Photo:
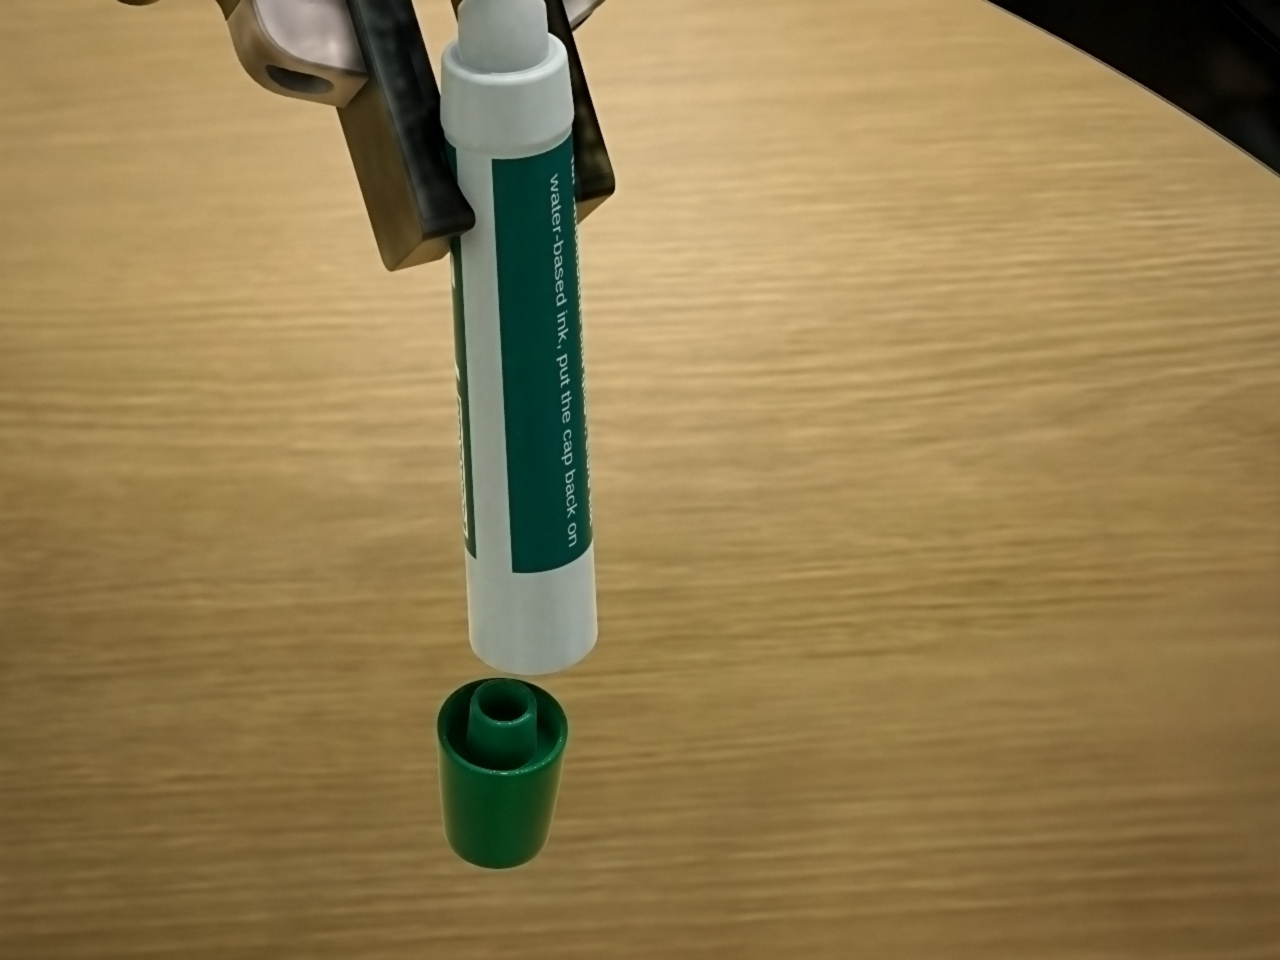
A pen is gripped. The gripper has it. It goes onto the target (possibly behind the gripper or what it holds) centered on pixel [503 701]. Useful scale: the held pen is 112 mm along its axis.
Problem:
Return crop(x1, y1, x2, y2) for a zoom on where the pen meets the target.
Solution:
crop(320, 350, 720, 750)
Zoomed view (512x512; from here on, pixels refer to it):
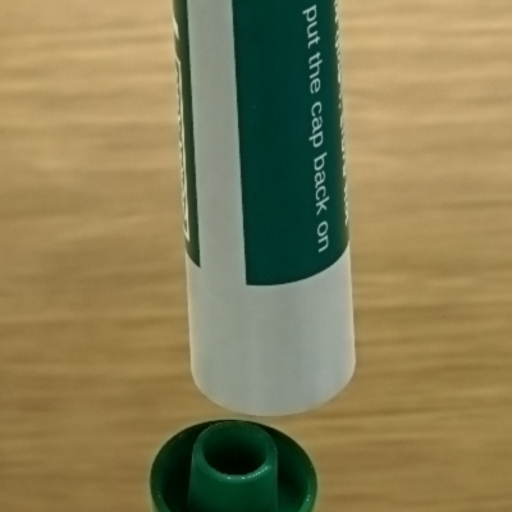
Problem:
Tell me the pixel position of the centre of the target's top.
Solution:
(235, 450)
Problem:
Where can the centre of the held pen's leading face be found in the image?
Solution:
(273, 369)
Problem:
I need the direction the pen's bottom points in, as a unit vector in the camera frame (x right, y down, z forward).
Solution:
[0.02, 0.83, 0.56]
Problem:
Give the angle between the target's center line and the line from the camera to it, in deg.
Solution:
42
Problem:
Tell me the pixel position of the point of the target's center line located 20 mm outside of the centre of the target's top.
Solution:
(241, 326)
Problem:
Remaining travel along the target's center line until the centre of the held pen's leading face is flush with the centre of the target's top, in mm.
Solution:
4 mm
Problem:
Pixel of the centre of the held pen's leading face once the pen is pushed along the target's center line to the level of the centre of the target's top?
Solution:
(272, 395)
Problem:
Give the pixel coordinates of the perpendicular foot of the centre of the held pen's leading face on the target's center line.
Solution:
(236, 424)
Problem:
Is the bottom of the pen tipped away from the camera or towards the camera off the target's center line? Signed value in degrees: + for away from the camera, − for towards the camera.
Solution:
-11
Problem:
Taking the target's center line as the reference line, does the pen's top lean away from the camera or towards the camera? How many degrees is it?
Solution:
11° away
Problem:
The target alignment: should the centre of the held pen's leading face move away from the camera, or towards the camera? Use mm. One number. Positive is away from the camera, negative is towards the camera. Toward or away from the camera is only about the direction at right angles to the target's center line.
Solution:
-8
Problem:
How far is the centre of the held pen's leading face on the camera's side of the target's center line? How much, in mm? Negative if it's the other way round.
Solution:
-8
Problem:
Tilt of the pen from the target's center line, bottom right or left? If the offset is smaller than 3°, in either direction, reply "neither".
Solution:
right
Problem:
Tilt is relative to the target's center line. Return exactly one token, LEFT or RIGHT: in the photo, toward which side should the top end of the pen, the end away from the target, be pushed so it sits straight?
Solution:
RIGHT
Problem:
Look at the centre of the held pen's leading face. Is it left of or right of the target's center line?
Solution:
right
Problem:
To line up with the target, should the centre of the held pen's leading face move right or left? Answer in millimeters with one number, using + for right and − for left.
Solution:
-4
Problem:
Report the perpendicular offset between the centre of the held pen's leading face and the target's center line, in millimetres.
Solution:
9
